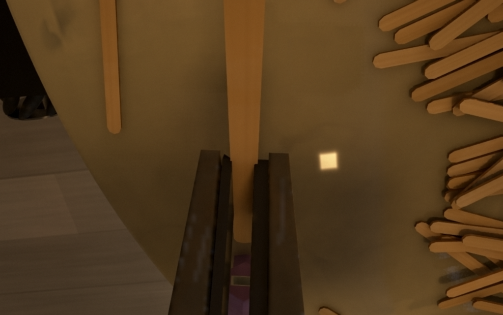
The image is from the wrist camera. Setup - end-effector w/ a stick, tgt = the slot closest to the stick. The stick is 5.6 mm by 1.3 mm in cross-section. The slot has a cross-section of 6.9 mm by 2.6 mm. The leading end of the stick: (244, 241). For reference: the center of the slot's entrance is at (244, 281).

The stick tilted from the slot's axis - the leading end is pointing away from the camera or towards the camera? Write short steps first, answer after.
If it were straight, the stick would be seen about 29° from end-on
It's seen about 24° from end-on
Its rear end leans 29 - 24 = 5° towards the camera, so its leading end points away from the camera
Answer: Away
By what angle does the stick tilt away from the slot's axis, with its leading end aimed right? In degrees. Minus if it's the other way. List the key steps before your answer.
Leading end at (244, 241)
50 mm back along its center line: (244, 132)
If it were straight, that would be at (249, 115)
The difference has a component of 4.2 px left
At about 5.2 px/mm, that's 4.2 / 5.2 = 0.8 mm
Its rear end leans asin(0.8 / 50) = 1° that way, so its leading end points right
Answer: 1
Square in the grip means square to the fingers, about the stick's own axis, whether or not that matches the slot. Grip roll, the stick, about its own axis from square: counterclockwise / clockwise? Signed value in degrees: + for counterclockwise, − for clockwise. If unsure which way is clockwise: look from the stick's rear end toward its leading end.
-1
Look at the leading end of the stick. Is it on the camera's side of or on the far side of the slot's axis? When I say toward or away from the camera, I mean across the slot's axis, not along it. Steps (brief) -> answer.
Leading end at (244, 241), slot at (244, 281)
Gap along the axis ≈ 20.0 mm
Pushed straight in, it lands at (242, 272)
Its miss has a component of 8.9 px away from the camera
Scale that way ≈ 3.01 px/mm
Offset = 8.9 / 3.01 = 3.0 mm
Answer: Far side
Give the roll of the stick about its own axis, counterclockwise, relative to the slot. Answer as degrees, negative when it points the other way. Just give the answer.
0
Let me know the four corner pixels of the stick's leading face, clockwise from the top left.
(236, 238), (252, 239), (252, 243), (235, 242)
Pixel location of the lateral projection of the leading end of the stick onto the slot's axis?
(245, 250)
